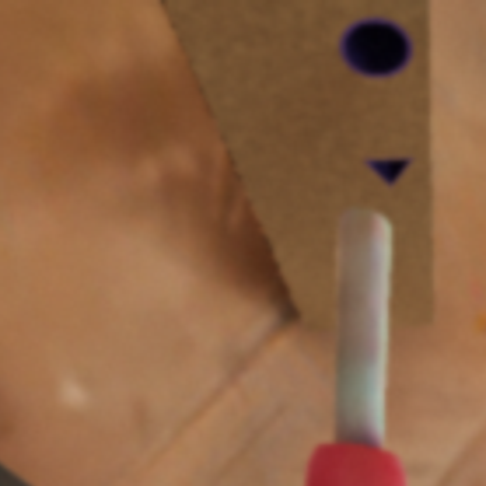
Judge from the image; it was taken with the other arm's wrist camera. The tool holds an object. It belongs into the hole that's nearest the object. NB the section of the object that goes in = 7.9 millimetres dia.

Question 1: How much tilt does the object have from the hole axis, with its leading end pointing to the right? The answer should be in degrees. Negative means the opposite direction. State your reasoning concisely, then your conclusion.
Leading end at x=364, y=222
30 mm back along its center line: x=357, y=447
If it were straight, that would be at x=384, y=448
The difference has a component of 26.4 px to the left
At about 6.26 px/mm, that's 26.4 / 6.26 = 4.2 mm
Its rear end leans asin(4.2 / 30) = 8° that way, so its leading end points to the right
Answer: 8
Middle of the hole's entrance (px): x=376, y=49
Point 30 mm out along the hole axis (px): x=396, y=300
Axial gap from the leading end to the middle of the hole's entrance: 20.4 mm
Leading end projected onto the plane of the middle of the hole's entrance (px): x=349, y=45
